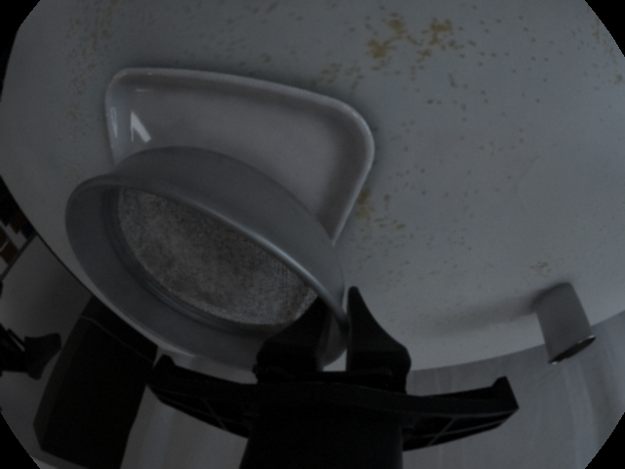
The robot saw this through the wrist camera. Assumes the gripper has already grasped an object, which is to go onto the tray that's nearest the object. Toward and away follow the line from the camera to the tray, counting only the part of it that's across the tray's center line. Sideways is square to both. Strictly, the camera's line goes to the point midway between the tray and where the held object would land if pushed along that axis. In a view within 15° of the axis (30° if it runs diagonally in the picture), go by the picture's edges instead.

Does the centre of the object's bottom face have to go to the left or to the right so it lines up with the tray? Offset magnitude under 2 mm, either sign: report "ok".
left
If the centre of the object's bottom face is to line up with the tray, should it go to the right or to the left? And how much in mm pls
left, 11.9 mm
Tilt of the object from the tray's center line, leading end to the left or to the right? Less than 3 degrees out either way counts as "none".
none
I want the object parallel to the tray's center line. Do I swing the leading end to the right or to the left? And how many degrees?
0 degrees
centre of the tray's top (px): [210, 237]
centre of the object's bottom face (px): [211, 264]
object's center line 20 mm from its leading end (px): [201, 285]
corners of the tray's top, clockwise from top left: [101, 69], [393, 119], [291, 330], [152, 282]
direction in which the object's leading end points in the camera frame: [0.14, -0.67, 0.73]
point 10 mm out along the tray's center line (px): [204, 246]
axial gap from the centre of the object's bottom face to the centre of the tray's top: 25.1 mm
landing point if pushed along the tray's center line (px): [224, 241]
